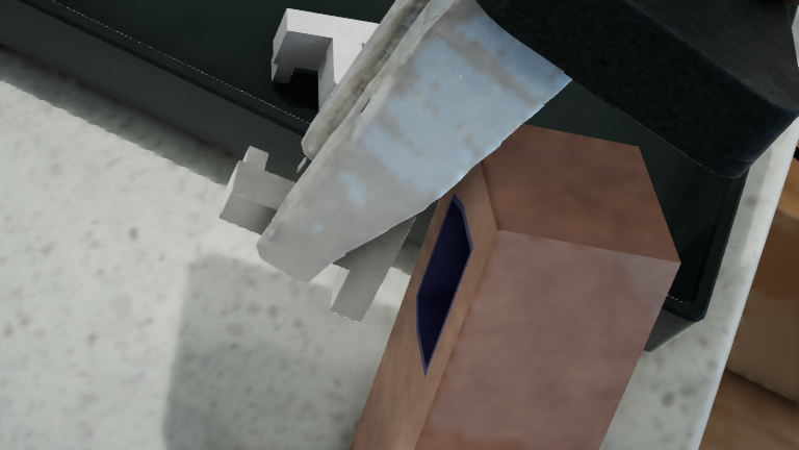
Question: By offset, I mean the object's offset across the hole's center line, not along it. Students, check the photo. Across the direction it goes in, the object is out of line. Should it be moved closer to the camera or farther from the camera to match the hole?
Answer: Closer

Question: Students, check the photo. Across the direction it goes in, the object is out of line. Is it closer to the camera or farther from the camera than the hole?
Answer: Farther

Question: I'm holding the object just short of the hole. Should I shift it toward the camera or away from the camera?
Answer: I should shift it toward the camera.

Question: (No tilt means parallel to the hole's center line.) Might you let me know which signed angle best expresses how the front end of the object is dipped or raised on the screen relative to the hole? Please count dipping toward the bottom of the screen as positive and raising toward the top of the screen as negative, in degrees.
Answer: +12°

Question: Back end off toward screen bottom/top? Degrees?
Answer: Toward screen top, 12°

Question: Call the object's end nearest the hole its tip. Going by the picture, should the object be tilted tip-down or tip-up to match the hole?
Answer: tip-up

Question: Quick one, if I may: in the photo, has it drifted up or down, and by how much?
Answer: Up, 4.2 mm

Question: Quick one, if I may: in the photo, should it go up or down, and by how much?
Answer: Down, 4.2 mm

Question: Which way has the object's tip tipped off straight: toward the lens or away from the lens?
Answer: Toward the lens, by 5°.

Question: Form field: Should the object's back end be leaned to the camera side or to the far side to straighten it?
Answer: The back end should be leaned 5° to the camera side.

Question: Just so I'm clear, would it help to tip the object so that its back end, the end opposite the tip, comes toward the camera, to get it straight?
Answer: Yes
